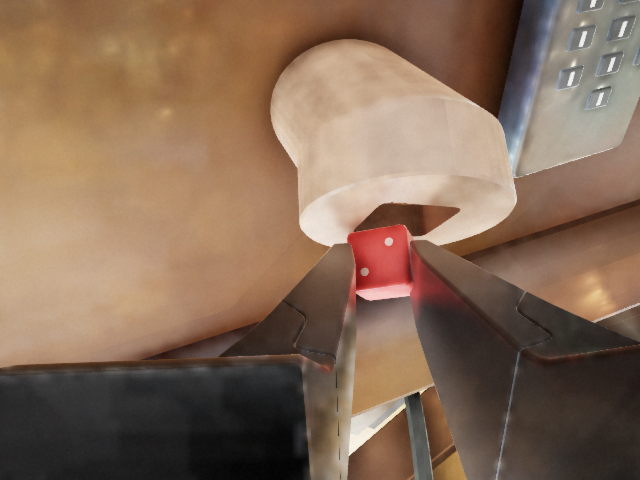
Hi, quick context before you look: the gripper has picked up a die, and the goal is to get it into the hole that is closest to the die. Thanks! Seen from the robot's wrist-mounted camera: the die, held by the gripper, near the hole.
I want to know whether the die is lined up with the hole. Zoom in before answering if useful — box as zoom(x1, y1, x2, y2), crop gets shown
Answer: zoom(260, 50, 540, 330)
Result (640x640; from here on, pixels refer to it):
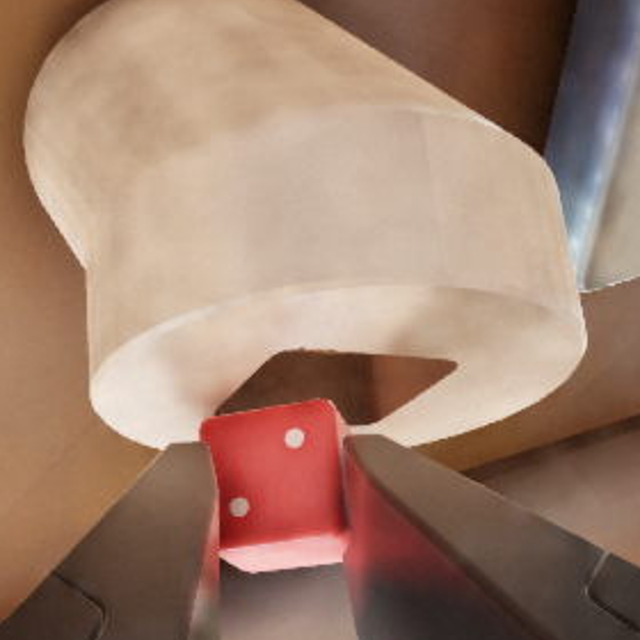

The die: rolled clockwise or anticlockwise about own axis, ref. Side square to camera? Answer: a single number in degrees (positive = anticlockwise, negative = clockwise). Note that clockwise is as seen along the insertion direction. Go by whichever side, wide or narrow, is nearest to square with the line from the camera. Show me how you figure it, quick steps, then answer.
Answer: Across its leading end, its midline runs from (213,434) to (345,412)
Square to the camera, that would run from (211,430) to (346,417)
So it's rolled about 12° anticlockwise
=> 12

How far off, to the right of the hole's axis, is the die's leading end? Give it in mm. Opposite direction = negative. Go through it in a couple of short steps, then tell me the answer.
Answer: Leading end at (278,423), hole at (330,391)
Gap along the axis ≈ 0.7 mm
Pushed straight in, it lands at (277,417)
Its miss has a component of 55.4 px to the left
Scale that way ≈ 10.01 px/mm
Offset = 55.4 / 10.01 = 5.5 mm
=> -5.5

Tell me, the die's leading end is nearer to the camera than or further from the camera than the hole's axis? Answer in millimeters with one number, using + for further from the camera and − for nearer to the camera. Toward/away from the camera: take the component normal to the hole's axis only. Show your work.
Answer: Leading end at (278,423), hole at (330,391)
Gap along the axis ≈ 0.7 mm
Pushed straight in, it lands at (277,417)
Its miss has a component of 20.1 px further from the camera
Scale that way ≈ 3.28 px/mm
Offset = 20.1 / 3.28 = 6.1 mm
=> 6.1

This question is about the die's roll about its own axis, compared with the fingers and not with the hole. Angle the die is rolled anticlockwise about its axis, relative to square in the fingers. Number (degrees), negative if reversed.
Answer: 19

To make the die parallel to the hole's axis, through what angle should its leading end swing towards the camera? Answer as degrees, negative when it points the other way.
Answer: 0

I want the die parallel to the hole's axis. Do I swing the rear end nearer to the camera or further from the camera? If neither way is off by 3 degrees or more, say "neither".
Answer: neither
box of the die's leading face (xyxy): [192, 391, 357, 451]
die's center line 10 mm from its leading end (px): (287,517)
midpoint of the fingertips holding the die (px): (260,488)
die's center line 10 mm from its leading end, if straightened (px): (286,517)
